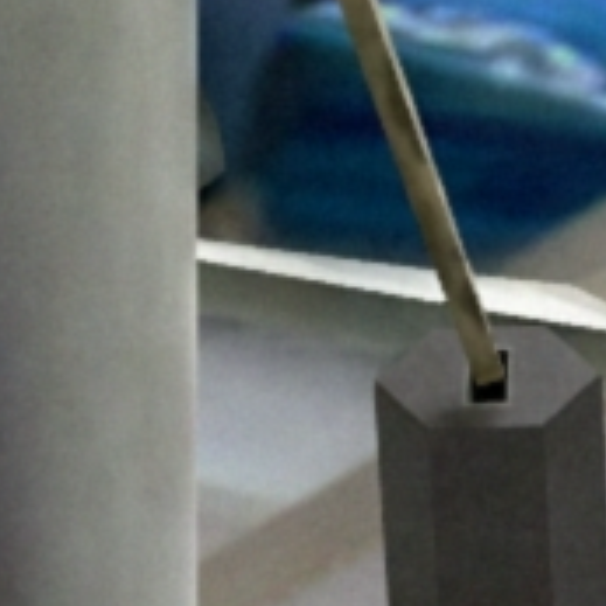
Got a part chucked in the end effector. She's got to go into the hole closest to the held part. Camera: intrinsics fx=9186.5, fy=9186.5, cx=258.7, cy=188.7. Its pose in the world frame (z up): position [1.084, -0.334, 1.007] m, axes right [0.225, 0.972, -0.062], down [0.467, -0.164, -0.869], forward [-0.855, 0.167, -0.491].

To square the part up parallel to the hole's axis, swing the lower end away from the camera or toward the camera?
Toward
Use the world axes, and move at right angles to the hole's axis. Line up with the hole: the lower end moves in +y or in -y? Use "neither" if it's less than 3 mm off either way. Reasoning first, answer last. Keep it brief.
Move right ≈ -0.2 mm, along [0.22, 0.98, 0.00]
Move away from the camera ≈ 3.0 mm, along [-0.98, 0.22, 0.00]
y: -0.2 × 0.98 + 3.0 × 0.22 = 0.5 mm
Final answer: neither
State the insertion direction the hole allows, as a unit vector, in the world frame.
[0.00, 0.00, -1.00]
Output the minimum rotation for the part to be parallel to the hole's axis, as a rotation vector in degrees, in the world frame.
[-14, -4, 0]
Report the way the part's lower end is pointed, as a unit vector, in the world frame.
[-0.06, 0.24, -0.97]
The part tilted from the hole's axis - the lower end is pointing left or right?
Right
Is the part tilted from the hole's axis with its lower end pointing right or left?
Right
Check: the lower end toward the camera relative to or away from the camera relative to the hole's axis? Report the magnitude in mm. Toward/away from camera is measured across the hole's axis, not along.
Toward, 3.0 mm
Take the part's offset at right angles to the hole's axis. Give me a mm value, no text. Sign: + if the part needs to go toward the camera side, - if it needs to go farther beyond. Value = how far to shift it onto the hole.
-3.0
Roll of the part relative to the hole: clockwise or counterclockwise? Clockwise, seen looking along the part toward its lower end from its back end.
Counterclockwise
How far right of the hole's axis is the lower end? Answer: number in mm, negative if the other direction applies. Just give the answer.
0.2
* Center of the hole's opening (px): (487, 376)
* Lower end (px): (490, 378)
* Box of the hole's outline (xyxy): [466, 350, 508, 403]
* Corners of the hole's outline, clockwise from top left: (468, 351), (508, 350), (506, 401), (466, 403)
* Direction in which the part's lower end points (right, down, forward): [0.28, 0.77, 0.57]
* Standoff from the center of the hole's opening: 1.7 mm
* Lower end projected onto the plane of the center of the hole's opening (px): (491, 399)
